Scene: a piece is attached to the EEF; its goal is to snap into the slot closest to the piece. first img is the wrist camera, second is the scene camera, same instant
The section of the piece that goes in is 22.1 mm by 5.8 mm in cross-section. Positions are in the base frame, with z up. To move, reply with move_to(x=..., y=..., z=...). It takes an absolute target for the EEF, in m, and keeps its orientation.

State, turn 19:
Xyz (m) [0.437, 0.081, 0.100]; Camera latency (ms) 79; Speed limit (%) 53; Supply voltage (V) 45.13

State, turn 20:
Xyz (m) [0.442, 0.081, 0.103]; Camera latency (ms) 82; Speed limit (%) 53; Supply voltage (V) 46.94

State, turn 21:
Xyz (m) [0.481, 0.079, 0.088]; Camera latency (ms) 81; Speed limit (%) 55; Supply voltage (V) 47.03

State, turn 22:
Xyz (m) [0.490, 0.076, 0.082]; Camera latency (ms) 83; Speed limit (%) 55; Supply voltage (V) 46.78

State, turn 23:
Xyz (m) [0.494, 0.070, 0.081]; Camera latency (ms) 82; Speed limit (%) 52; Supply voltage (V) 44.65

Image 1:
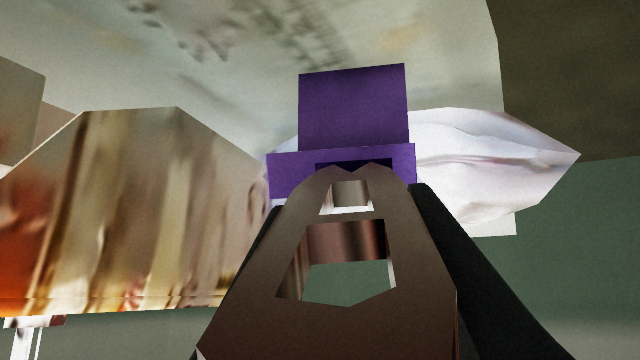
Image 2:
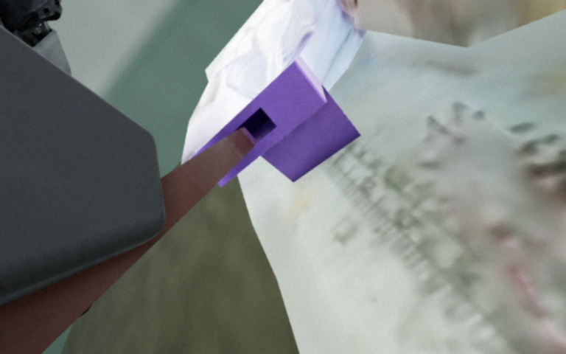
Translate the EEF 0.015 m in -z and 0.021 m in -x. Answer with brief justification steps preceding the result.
Now at [0.494, 0.070, 0.081]
Move by [-0.021, 0.000, -0.015]
x: 0.494 - 0.021 = 0.473
y: 0.070 + 0.000 = 0.070
z: 0.081 - 0.015 = 0.066
Answer: move_to(x=0.473, y=0.070, z=0.066)
